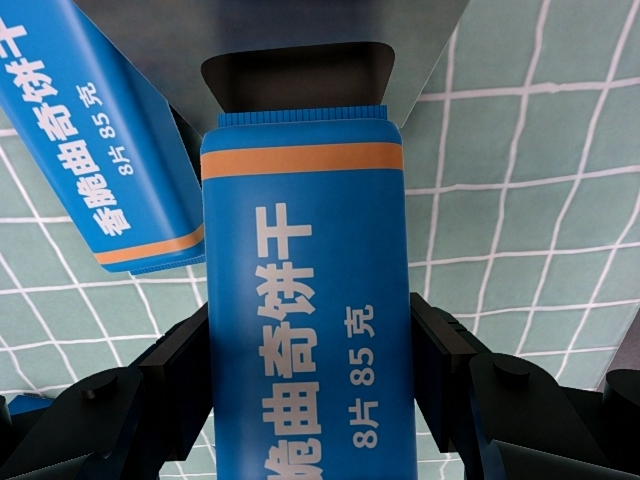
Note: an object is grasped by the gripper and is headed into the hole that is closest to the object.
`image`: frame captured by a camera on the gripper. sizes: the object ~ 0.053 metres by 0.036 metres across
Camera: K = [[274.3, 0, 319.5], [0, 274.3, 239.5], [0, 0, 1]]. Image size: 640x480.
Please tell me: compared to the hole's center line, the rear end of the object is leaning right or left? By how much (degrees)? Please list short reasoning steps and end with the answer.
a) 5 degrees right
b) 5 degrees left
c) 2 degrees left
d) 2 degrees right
Leading end at (301, 110)
50 mm back along its center line: (309, 275)
If it were straight, that would be at (314, 277)
The difference has a component of 4.7 px left
At about 3.43 px/mm, that's 4.7 / 3.43 = 1.4 mm
Its rear end leans asin(1.4 / 50) = 2° that way, so its leading end points right
So: c
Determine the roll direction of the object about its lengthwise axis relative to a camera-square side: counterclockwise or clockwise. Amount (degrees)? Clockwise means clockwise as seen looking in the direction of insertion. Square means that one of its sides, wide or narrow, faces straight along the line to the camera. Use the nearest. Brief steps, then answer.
Across its leading end, its midline runs from (223, 114) to (381, 105)
Square to the camera, that would run from (221, 112) to (380, 107)
So it's rolled about 3° counterclockwise
So: 3 degrees counterclockwise
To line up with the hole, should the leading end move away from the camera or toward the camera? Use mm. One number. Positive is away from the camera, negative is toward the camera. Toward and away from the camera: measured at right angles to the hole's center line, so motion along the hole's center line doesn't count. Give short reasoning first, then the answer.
Leading end at (301, 110), hole at (301, 93)
Gap along the axis ≈ 7.8 mm
Pushed straight in, it lands at (300, 85)
Its miss has a component of 7.8 px toward the camera
Scale that way ≈ 2.1 px/mm
Offset = 7.8 / 2.1 = 3.7 mm
So: 3.7
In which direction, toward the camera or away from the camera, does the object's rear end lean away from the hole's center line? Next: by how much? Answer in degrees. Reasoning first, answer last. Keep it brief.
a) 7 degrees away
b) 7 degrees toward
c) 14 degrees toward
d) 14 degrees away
If it were straight, the object would be seen about 58° from end-on
It's seen about 65° from end-on
Its rear end leans 65 - 58 = 7° away from the camera, so its leading end points toward the camera
So: a
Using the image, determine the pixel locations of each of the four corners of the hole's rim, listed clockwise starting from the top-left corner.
(188, 56), (403, 36), (376, 118), (236, 130)
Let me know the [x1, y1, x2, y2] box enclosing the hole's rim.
[188, 36, 403, 130]
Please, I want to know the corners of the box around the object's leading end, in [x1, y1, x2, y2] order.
[222, 105, 380, 114]
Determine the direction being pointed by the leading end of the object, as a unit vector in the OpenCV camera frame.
[-0.05, -1.00, -0.01]
